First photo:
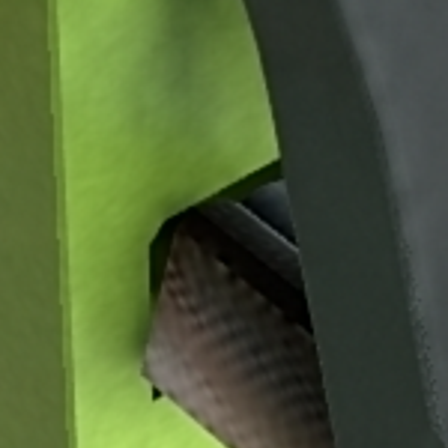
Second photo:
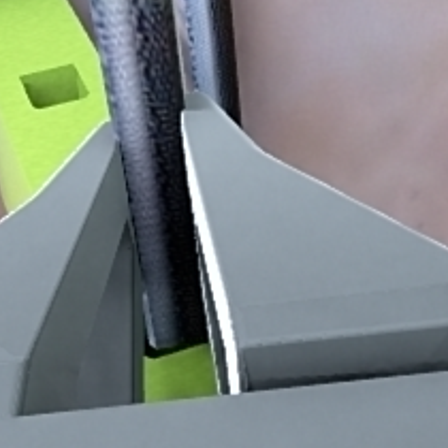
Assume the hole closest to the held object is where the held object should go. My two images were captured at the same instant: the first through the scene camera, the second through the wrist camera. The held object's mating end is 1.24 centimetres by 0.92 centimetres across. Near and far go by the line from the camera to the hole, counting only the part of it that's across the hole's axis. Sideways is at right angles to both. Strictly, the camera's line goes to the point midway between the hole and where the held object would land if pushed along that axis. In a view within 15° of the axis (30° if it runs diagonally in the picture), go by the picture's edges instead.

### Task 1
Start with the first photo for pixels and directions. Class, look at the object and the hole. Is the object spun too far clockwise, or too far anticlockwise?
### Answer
clockwise
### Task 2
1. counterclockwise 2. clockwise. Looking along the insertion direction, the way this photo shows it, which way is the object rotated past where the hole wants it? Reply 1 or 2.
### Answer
2
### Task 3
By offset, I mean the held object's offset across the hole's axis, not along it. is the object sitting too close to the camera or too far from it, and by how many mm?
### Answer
too close to the camera, 2.3 mm
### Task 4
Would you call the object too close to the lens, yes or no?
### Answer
Yes
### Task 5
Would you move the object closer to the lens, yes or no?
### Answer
No
